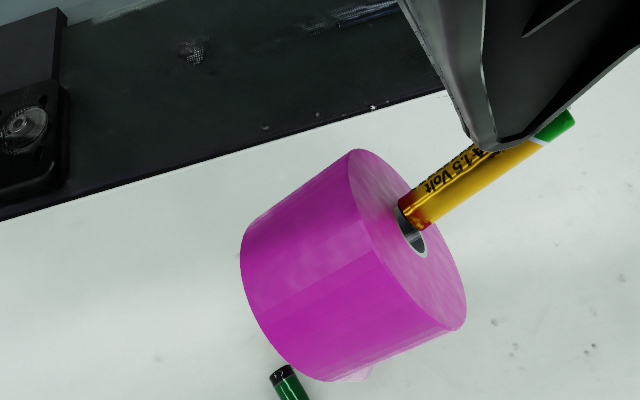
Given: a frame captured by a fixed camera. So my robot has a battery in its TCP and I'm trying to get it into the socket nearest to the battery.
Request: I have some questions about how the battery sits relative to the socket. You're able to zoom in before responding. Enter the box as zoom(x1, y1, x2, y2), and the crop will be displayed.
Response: zoom(330, 120, 530, 320)
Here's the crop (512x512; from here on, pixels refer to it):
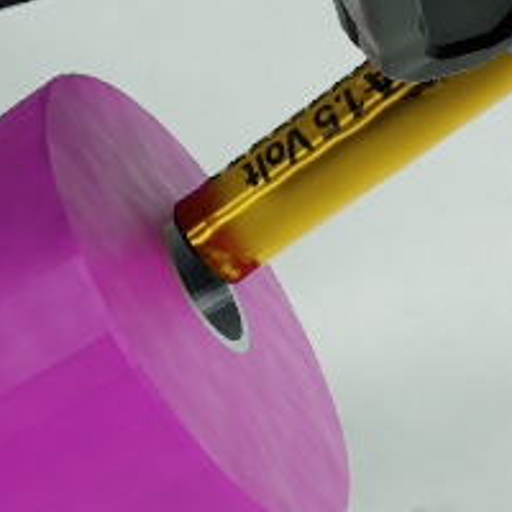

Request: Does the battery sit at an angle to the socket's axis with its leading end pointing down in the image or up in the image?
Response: down

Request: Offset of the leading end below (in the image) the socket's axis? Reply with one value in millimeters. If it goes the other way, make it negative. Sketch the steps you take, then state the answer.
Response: Leading end at [202, 245], socket at [207, 285]
Gap along the axis ≈ 1.2 mm
Pushed straight in, it lands at [192, 251]
Its miss has a component of 37.0 px up in the image
Scale that way ≈ 9.95 px/mm
Offset = 37.0 / 9.95 = 3.7 mm
Answer: -3.7

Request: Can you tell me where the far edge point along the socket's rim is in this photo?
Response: [222, 276]

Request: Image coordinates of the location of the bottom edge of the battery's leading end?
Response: [233, 286]

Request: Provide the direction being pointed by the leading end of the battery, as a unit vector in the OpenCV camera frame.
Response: [-0.70, 0.58, 0.42]

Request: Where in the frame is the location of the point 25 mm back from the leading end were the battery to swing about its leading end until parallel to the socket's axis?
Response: [428, 112]

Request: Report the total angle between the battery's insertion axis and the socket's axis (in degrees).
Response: 5°
